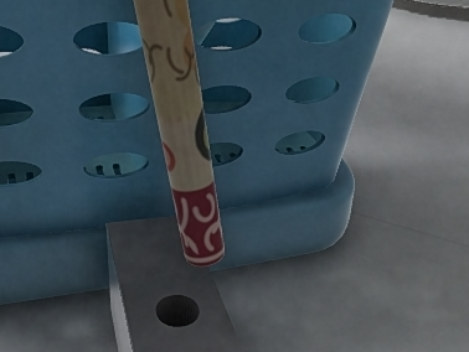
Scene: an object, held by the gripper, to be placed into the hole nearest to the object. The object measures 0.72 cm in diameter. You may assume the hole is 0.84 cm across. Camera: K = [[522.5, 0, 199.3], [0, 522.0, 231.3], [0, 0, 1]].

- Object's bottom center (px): (205, 257)
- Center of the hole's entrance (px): (177, 310)
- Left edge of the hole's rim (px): (155, 308)
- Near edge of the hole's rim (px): (175, 327)
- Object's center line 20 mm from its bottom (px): (187, 155)
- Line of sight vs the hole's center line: 44 degrees
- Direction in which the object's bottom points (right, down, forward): [0.15, 0.84, 0.53]
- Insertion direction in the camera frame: [-0.06, 0.79, 0.61]
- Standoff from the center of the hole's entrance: 13.0 mm
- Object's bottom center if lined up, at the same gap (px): (180, 259)
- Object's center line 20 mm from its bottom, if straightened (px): (214, 160)
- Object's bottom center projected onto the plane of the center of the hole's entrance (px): (200, 308)
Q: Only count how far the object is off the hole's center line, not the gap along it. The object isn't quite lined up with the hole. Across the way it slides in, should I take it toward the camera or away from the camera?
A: toward
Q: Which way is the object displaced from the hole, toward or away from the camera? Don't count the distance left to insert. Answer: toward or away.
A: away
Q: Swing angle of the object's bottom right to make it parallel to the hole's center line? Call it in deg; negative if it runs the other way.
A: -12
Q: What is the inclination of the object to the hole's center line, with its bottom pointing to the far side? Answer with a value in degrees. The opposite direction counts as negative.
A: -5
